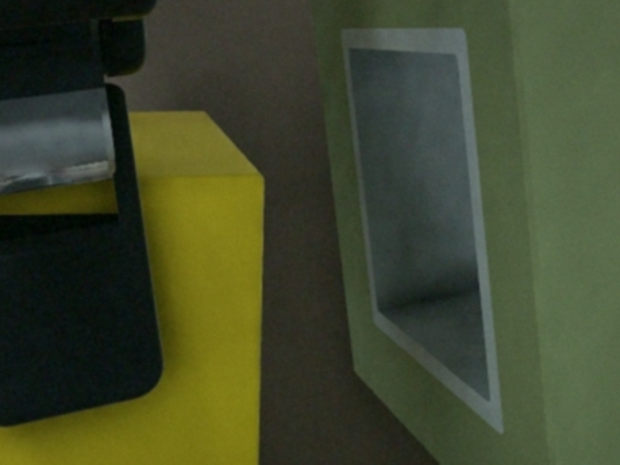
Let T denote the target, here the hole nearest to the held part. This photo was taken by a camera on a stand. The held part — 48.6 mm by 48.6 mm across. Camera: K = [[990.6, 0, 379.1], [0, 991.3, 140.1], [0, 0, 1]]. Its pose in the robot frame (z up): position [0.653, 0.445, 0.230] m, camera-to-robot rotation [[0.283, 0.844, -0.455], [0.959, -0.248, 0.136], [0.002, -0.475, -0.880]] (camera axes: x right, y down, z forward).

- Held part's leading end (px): (229, 293)
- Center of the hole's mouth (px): (410, 204)
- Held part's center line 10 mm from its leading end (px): (163, 297)
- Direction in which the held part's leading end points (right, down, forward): [0.95, -0.02, 0.32]
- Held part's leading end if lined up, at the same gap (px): (219, 238)
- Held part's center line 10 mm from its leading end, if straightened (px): (163, 306)
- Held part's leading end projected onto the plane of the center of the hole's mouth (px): (422, 254)
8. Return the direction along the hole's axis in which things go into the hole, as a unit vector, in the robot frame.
[0.00, 0.98, -0.20]
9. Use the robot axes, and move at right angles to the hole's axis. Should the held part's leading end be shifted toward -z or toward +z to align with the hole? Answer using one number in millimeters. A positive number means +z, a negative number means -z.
2.4
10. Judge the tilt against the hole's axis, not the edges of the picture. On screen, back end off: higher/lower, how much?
Higher, 7.2°
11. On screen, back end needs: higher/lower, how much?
Lower, 7.2°
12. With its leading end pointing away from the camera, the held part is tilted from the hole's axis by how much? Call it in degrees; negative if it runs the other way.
1.4
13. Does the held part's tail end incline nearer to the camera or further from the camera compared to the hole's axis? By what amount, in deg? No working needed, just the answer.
Nearer, 1.4°
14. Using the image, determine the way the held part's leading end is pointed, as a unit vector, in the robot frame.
[0.11, 0.96, -0.27]
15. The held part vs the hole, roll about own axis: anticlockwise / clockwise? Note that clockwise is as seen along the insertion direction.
Clockwise
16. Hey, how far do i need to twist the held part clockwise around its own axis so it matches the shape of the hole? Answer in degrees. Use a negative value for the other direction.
-5.1
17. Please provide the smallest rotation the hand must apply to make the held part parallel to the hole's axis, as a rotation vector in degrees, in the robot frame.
[4, 1, 6]
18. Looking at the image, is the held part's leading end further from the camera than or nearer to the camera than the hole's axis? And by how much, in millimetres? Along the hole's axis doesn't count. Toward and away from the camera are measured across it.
Nearer, 0.9 mm
